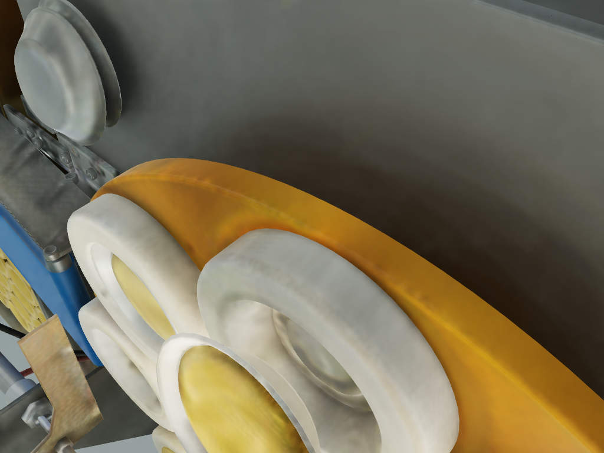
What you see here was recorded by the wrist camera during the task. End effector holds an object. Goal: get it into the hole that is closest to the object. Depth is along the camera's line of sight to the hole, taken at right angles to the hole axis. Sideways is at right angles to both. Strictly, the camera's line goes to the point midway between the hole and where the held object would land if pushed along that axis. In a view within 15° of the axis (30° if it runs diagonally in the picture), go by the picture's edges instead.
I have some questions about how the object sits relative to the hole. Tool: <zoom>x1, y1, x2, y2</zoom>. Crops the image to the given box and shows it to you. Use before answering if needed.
<zoom>160, 203, 410, 453</zoom>
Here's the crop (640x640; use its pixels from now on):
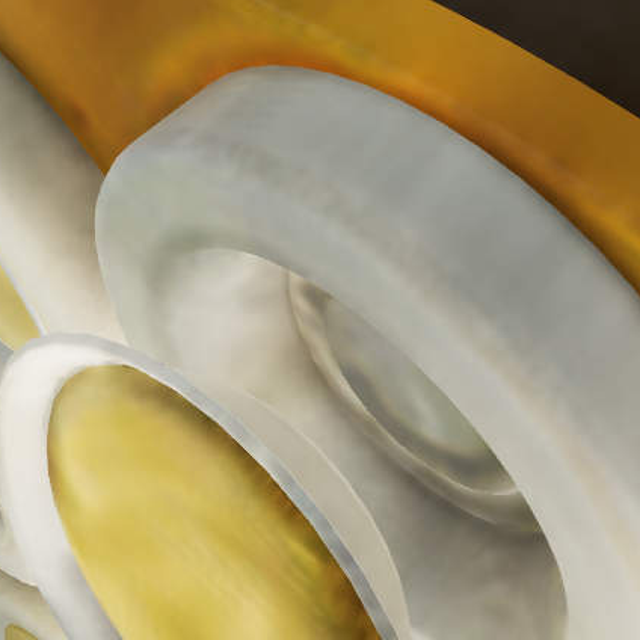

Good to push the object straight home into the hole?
No. Swing the object's rear end 3 deg down in the image and 10 deg farther from the camera, pivoting on its leading end. Then slide it straight in.

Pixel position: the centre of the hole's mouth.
[353, 464]

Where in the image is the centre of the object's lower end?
[267, 534]

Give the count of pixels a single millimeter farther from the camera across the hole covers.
2.8

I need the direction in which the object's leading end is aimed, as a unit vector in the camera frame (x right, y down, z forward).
[0.64, -0.38, 0.67]

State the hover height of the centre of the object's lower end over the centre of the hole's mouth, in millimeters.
15.3

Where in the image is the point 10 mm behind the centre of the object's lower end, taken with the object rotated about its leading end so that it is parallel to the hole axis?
[211, 589]
